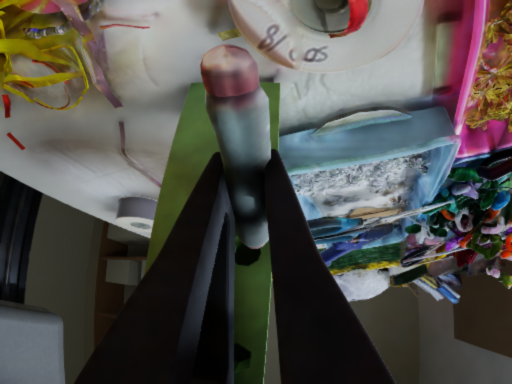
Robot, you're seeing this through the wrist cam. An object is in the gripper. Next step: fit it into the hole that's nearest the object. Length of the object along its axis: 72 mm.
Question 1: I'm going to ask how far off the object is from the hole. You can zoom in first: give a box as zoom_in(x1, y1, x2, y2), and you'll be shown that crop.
zoom_in(170, 140, 320, 290)
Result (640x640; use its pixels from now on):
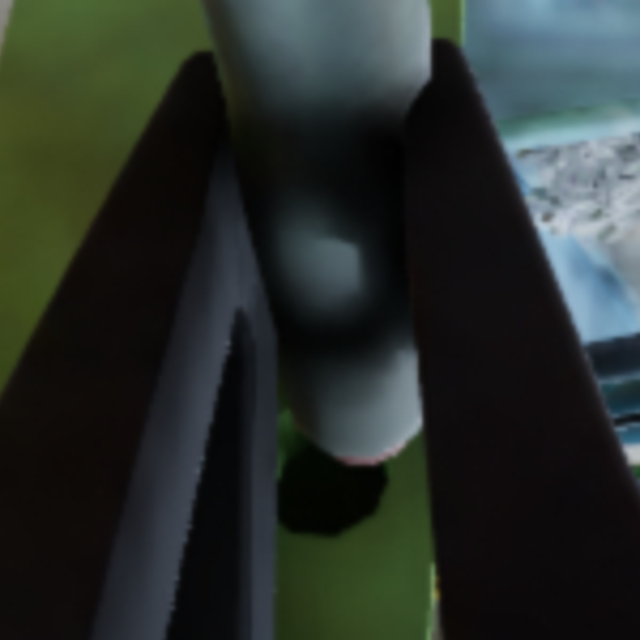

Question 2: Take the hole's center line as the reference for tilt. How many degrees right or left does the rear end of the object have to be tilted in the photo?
2° right.

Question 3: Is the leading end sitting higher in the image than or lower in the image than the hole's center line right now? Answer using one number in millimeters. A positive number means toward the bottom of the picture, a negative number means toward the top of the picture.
-3
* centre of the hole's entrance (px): (319, 467)

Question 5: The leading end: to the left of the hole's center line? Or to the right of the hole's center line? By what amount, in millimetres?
4 mm right
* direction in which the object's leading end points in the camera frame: [0.07, 0.61, 0.79]

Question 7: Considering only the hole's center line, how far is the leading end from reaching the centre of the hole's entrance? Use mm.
Hard to tell when looking along the axis: roughly 0 to 4 mm. A look from the side would settle it.

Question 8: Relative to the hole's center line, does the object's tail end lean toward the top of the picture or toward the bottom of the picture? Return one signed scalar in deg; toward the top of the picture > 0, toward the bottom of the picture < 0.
+14
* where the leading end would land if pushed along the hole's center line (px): (366, 437)
